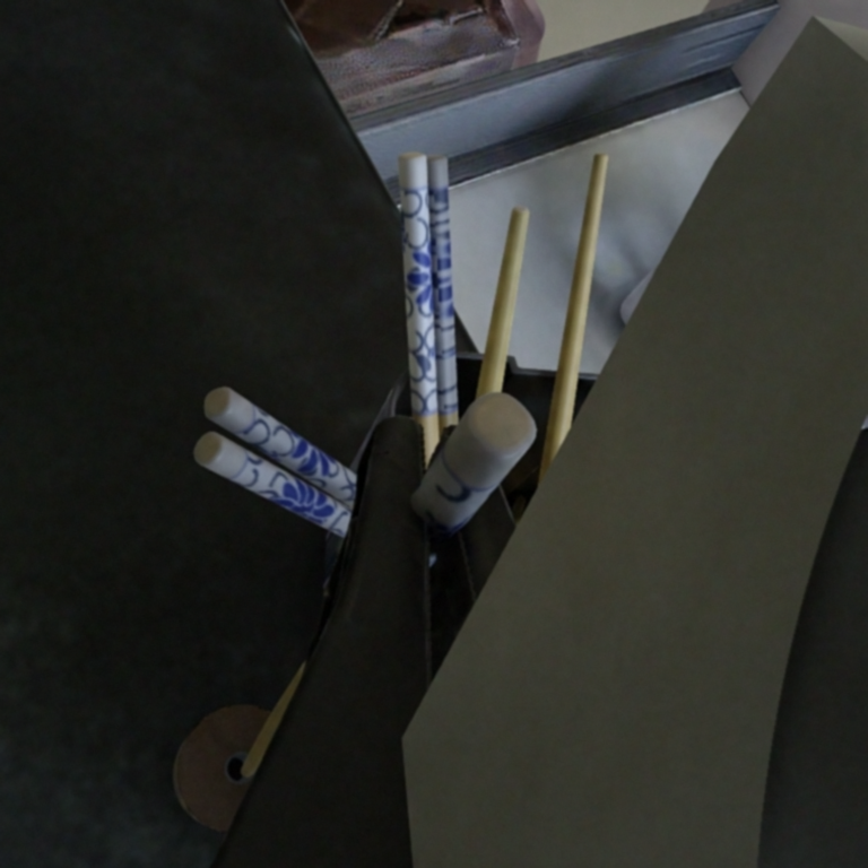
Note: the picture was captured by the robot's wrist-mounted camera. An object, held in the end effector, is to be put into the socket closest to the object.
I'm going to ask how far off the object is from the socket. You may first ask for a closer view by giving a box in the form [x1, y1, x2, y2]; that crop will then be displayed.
[170, 700, 290, 820]
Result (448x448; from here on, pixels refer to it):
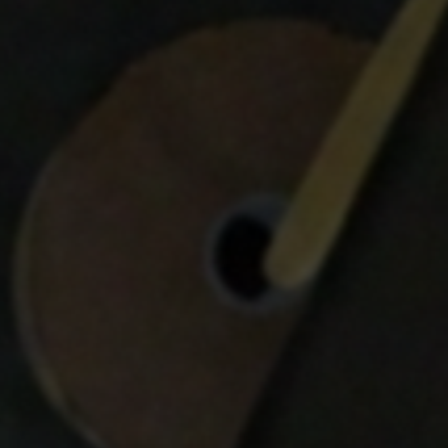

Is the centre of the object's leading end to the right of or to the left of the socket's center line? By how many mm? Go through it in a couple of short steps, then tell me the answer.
Leading end at (286, 265), socket at (262, 253)
Gap along the axis ≈ 3.1 mm
Pushed straight in, it lands at (282, 266)
Its miss has a component of 21.4 px right
Scale that way ≈ 12.41 px/mm
Offset = 21.4 / 12.41 = 1.7 mm
Answer: right, 1.7 mm

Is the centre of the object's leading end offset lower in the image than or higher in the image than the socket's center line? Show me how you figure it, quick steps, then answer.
Leading end at (286, 265), socket at (262, 253)
Gap along the axis ≈ 3.1 mm
Pushed straight in, it lands at (282, 266)
Its miss has a component of 13.0 px toward the bottom of the picture
Scale that way ≈ 12.93 px/mm
Offset = 13.0 / 12.93 = 1.0 mm
Answer: lower

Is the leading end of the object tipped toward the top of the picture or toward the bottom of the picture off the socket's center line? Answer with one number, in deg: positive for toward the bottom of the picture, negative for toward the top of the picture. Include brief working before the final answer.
Leading end at (286, 265)
50 mm back along its center line: (355, 170)
If it were straight, that would be at (351, 250)
The difference has a component of 79.7 px toward the top of the picture
At about 15.19 px/mm, that's 79.7 / 15.19 = 5.2 mm
Its back end leans asin(5.2 / 50) = 6° that way, so its leading end points toward the bottom of the picture
Answer: +6

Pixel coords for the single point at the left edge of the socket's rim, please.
(213, 252)

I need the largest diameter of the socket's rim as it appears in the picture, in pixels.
101 px

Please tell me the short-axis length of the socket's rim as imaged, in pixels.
94 px

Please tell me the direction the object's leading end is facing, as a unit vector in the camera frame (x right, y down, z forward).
[-0.25, 0.42, 0.87]

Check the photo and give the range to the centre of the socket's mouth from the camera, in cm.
33.2 cm
